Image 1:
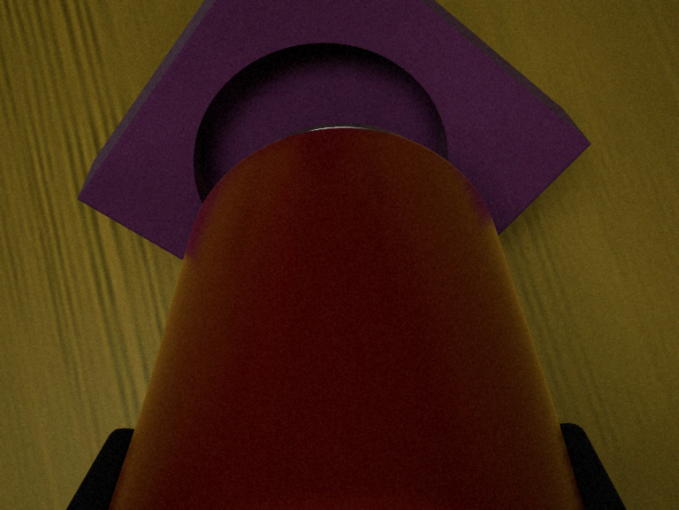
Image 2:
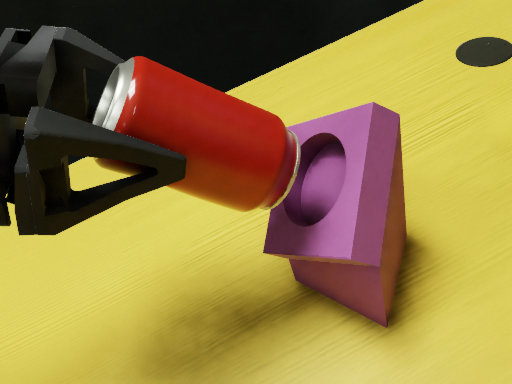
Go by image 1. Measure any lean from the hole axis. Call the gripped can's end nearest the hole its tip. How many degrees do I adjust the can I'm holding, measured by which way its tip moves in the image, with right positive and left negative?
-4°

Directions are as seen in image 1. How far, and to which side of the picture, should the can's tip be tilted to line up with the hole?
4° to the left

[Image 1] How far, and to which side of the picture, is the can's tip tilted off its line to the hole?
4° to the right

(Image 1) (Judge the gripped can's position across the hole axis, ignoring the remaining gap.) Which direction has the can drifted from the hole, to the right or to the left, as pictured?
It has drifted to the right.

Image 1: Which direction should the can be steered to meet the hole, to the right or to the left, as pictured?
It should be steered to the left.

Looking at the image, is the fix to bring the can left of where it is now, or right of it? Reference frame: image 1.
The fix is to bring it left.

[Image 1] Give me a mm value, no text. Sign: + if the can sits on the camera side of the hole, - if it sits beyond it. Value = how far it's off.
-1
